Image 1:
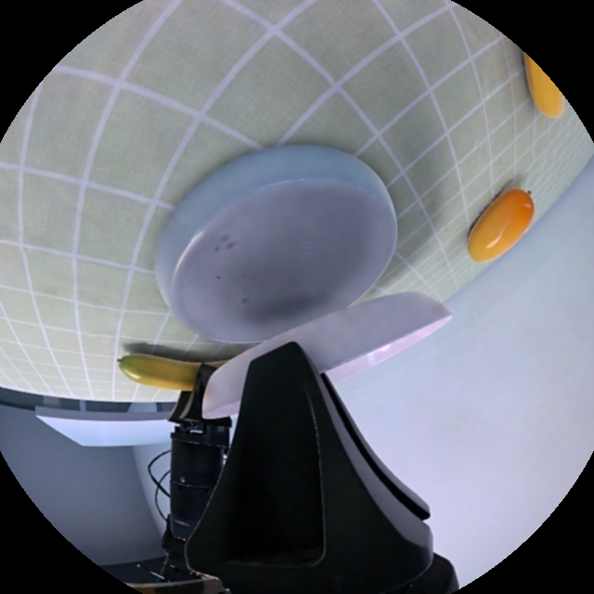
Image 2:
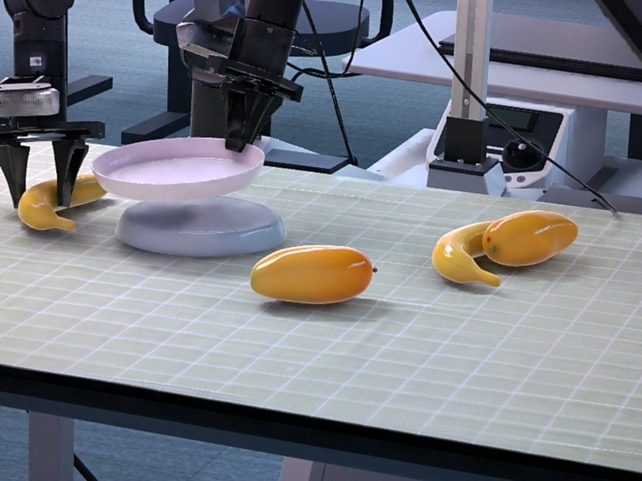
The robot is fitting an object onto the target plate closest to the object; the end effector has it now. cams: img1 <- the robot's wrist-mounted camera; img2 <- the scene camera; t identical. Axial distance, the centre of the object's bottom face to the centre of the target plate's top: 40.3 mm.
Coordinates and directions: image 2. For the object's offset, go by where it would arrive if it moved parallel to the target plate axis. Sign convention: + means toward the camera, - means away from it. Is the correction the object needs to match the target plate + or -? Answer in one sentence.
The correction is -.
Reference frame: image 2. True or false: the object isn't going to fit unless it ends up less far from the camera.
False
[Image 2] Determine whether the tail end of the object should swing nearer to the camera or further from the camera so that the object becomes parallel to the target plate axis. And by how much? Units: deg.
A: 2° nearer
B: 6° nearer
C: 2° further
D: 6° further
C
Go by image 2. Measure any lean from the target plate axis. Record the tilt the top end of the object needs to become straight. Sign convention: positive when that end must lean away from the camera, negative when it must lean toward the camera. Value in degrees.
2°
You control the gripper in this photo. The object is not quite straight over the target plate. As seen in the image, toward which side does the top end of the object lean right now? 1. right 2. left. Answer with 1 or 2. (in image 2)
2
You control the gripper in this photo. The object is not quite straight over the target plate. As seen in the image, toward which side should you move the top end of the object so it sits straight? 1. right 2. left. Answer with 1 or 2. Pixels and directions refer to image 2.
1
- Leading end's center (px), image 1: (322, 351)
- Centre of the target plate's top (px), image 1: (294, 289)
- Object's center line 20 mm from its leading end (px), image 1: (332, 376)
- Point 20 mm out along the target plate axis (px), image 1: (305, 313)
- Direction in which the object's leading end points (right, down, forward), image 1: [-0.34, -0.84, 0.42]
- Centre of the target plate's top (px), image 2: (201, 213)
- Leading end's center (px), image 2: (179, 180)
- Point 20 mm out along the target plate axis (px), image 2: (202, 195)
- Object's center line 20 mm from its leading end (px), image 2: (178, 162)
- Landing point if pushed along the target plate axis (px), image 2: (178, 216)
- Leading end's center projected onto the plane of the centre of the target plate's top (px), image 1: (302, 307)
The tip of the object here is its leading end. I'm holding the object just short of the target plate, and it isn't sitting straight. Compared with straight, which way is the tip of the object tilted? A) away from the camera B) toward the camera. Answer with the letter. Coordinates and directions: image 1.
B
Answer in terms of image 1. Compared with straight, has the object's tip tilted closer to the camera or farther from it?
Closer to the camera.
